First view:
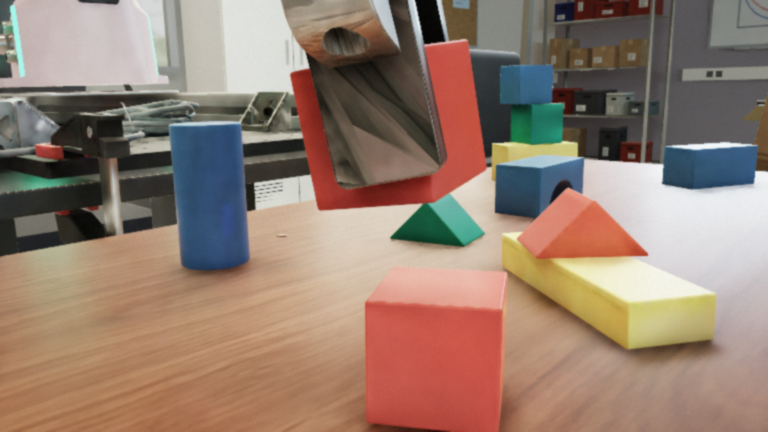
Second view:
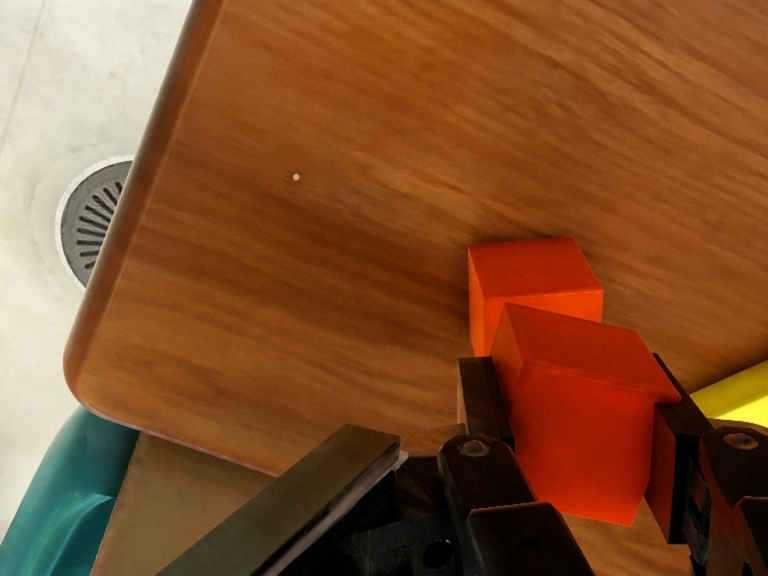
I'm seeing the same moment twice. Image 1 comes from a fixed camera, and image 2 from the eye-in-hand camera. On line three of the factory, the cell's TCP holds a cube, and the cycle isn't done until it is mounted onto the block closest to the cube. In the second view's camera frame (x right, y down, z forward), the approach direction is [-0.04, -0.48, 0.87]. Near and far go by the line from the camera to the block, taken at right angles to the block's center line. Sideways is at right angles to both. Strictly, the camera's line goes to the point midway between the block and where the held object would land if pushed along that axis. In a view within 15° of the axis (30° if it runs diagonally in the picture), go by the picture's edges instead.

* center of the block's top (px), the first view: (440, 284)
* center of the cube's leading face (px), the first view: (405, 190)
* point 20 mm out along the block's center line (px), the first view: (440, 200)
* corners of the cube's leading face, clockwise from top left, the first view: (317, 211), (382, 180), (488, 170), (435, 203)
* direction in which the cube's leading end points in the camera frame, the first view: [0.19, 0.96, 0.21]
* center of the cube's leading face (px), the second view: (551, 374)
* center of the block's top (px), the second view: (542, 345)
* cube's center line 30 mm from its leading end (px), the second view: (579, 447)
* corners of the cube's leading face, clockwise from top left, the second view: (504, 300), (638, 330), (596, 444), (469, 417)
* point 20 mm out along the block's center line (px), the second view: (561, 394)
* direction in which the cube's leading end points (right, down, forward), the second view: [0.03, -0.34, 0.94]
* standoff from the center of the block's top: 0.0228 m
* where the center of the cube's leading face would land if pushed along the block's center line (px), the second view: (530, 320)
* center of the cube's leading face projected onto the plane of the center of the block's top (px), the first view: (406, 287)
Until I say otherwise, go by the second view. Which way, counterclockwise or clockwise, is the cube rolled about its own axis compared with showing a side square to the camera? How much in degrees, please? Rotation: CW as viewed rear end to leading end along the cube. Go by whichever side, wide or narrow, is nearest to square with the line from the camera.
clockwise, 35 degrees
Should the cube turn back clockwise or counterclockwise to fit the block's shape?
counterclockwise
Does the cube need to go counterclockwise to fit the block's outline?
Yes
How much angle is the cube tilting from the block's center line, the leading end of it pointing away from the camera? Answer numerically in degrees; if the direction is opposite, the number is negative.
+10
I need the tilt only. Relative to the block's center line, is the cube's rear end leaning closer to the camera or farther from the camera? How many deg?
closer, 10 degrees
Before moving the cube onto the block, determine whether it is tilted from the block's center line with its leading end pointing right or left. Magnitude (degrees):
0 degrees
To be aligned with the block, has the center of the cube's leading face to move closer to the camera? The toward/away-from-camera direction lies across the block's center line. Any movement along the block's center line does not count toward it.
no
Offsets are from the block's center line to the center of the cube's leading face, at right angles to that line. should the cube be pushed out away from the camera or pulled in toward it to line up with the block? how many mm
pushed out away from the camera, 8.2 mm
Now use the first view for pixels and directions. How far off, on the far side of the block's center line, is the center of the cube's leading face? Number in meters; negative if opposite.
-0.0018
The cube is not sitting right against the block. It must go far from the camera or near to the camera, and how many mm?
Far from the camera, by 1.8 mm.
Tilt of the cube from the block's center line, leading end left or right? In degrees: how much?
right, 10 degrees
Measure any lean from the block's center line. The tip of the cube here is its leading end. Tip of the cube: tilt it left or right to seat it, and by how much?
Left by 10°
